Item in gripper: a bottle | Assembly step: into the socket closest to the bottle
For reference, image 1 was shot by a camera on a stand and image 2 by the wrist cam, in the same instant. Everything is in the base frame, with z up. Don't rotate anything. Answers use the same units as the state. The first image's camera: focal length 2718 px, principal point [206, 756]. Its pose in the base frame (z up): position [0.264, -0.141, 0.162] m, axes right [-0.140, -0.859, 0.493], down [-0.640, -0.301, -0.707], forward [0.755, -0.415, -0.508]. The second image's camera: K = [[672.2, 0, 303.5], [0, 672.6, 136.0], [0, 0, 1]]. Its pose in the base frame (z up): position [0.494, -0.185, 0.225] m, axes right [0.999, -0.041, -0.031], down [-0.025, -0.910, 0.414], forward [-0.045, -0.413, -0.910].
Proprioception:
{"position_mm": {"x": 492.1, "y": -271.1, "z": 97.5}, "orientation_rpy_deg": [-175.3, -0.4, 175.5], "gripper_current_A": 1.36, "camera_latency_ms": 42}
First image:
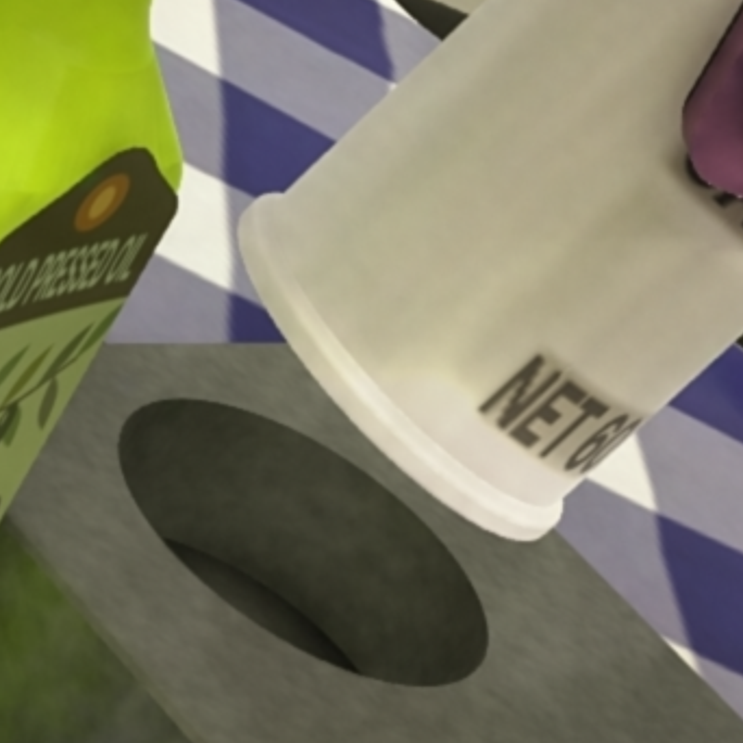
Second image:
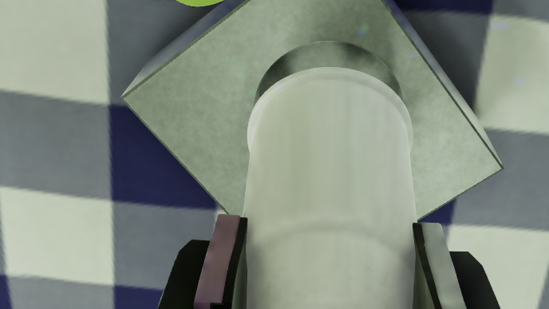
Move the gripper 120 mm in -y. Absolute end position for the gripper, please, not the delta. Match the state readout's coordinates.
{"x": 492.1, "y": -391.1, "z": 97.5}
